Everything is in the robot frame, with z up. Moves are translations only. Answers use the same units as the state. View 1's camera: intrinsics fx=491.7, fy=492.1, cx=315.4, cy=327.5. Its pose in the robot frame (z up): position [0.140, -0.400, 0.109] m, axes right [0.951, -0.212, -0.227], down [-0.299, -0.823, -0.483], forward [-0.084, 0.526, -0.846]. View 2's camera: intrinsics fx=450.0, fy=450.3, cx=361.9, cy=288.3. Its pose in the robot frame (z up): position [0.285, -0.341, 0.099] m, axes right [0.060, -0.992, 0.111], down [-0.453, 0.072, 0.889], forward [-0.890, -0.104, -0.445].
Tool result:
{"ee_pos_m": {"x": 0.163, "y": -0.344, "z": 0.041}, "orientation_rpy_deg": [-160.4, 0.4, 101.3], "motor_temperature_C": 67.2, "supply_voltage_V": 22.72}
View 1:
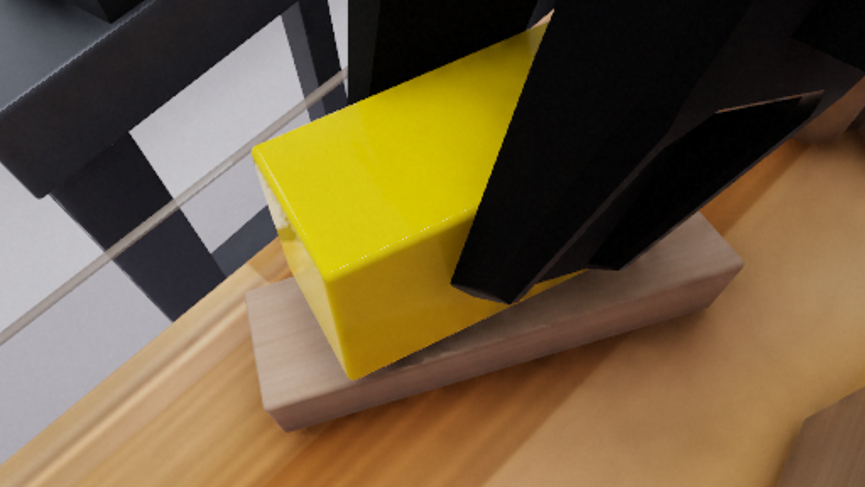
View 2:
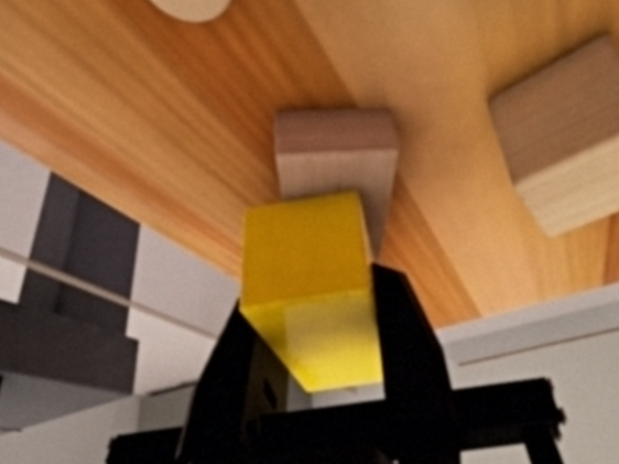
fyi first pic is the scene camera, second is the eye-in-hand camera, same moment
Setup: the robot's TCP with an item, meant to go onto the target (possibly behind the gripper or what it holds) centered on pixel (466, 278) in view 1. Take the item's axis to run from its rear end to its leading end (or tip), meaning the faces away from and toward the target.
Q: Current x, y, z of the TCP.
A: {"x": 0.163, "y": -0.344, "z": 0.041}

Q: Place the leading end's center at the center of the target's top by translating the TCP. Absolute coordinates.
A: {"x": 0.163, "y": -0.348, "z": 0.038}
